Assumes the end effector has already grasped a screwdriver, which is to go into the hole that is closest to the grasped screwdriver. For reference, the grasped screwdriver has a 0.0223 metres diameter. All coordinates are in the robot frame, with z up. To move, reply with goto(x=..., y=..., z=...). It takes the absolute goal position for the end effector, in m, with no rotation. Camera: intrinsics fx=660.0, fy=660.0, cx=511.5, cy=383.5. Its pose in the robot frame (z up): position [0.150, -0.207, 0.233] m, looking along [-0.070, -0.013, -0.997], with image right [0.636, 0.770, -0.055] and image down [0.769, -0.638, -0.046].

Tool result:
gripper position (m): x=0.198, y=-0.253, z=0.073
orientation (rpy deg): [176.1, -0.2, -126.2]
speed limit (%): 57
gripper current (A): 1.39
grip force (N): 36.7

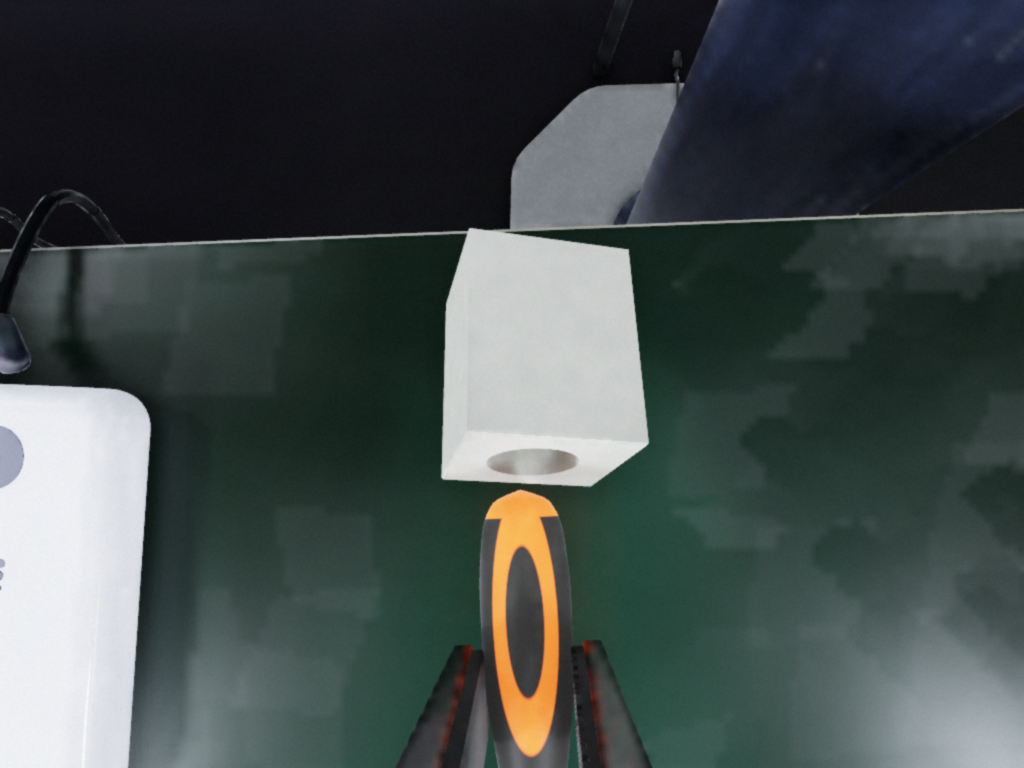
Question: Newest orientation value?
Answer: [176.1, -0.2, -126.2]
